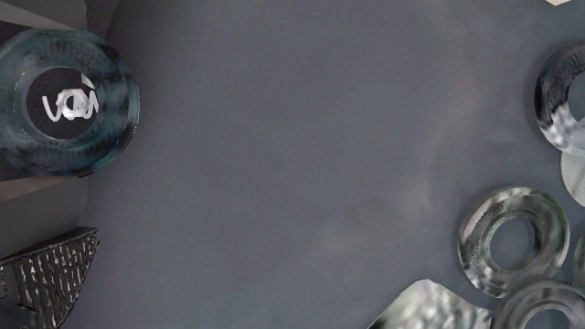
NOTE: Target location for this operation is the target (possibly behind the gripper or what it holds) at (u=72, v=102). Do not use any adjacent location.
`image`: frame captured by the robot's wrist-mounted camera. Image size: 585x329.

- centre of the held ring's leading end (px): [64, 103]
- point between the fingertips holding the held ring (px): [80, 103]
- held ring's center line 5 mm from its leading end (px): [60, 103]
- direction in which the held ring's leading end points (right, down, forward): [-0.14, -0.08, 0.99]
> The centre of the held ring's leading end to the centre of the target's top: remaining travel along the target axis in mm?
Unclear when looking along the axis: probably 0 to 21 mm. A look from the side would settle it.
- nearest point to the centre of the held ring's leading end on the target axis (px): [70, 102]
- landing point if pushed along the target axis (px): [66, 103]
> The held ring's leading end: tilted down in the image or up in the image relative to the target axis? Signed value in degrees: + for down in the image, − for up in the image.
2
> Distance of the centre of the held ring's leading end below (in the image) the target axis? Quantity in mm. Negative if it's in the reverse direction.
0.4
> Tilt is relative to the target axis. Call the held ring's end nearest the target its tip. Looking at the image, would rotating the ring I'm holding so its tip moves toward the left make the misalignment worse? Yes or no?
No
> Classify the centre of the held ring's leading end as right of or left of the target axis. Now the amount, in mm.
left, 1.8 mm
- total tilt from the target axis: 4°
